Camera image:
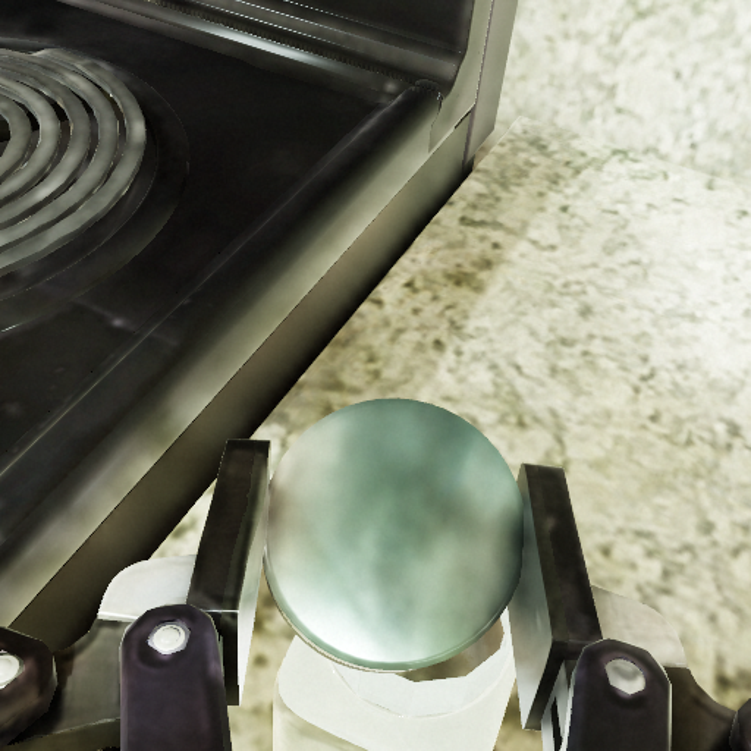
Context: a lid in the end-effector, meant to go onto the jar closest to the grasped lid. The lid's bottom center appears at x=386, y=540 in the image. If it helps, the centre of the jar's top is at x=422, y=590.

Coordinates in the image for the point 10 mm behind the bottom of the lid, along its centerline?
x=390, y=532

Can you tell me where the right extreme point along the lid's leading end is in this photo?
x=509, y=565

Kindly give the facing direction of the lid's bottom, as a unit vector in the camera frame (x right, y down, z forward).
[-0.05, 0.33, 0.94]

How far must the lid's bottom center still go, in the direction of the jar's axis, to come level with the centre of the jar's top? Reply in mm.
16.8 mm

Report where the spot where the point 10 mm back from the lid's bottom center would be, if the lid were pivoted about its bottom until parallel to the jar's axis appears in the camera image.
x=390, y=508

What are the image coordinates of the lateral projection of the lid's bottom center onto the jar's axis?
x=432, y=544

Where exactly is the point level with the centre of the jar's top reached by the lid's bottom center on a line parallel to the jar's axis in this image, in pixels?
x=379, y=586

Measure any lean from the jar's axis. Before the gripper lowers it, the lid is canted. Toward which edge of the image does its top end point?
Right

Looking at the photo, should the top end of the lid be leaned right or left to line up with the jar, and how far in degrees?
Left, 4°

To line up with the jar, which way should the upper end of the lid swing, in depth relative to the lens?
Away from the lens
